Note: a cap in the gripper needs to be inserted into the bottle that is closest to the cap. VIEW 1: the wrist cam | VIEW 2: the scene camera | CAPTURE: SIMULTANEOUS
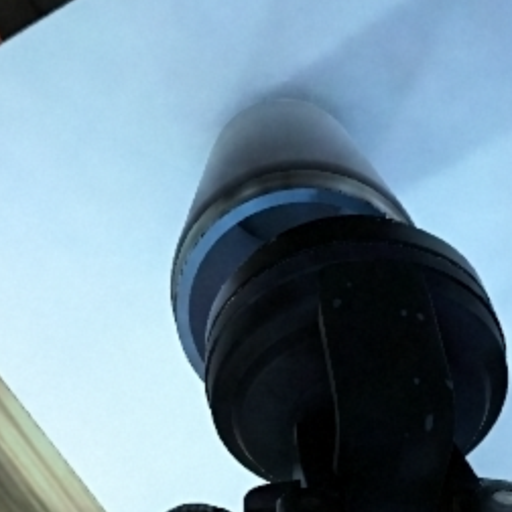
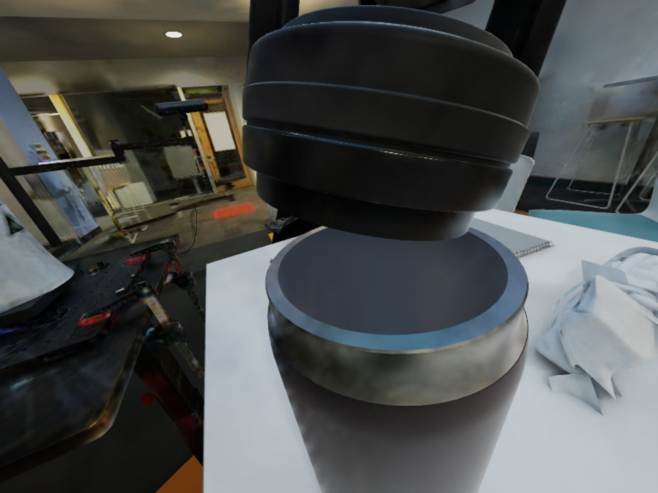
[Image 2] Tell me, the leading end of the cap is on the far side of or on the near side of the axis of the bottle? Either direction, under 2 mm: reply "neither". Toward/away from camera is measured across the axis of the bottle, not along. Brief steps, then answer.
Image 2: leading end at (359, 198), bottle at (379, 253)
Image 1: leading end at (344, 322), bottle at (303, 315)
Let g be the gap along the axis, d the offset away from image 2's camera, and s the offset to the right in image 2
s ≈ -5.8 mm
In image 2 it looks 19.5 mm out along the axis: 0.87 g + 0.48 d + 0.02 s = 19.5
In image 1 it looks 11.0 mm across the axis (right is positive): 0.97 d - 0.26 s = 11.0
Solving: g = 17.1 mm, d = 9.8 mm
Final answer: Far side
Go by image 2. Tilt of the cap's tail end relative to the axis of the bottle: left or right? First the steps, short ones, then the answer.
Leading end at (359, 198)
30 mm back along its center line: (380, 98)
If it were straight, that would be at (352, 98)
The difference has a component of 28.3 px right
At about 3.49 px/mm, that's 28.3 / 3.49 = 8.1 mm
Its tail end leans asin(8.1 / 30) = 16° that way, so its leading end points left
Final answer: Right
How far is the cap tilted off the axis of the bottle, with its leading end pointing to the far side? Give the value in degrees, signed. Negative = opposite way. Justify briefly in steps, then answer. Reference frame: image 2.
If it were straight, the cap would be seen about 75° from end-on
It's seen about 78° from end-on
Its tail end leans 78 - 75 = 3° to the far side, so its leading end points to the near side
Final answer: -3
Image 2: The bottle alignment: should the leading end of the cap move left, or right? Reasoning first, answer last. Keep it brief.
Leading end at (359, 198), bottle at (379, 253)
Gap along the axis ≈ 17.0 mm
Pushed straight in, it lands at (362, 241)
Its miss has a component of 16.2 px left
Scale that way ≈ 2.8 px/mm
Offset = 16.2 / 2.8 = 5.8 mm
Final answer: Right
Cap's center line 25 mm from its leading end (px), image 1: (355, 383)
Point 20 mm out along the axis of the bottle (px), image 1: (307, 342)
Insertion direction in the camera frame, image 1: [-0.03, -0.42, 0.91]
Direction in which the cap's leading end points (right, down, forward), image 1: [-0.05, -0.65, 0.76]
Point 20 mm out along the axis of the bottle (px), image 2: (377, 195)
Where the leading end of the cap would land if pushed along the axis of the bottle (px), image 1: (338, 300)
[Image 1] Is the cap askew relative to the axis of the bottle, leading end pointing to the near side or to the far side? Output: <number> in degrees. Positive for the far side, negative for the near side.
-16
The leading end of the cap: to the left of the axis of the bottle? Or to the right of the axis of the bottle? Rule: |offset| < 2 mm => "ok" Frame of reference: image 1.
Right
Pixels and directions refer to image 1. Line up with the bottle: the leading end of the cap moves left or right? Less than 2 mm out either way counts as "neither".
Left
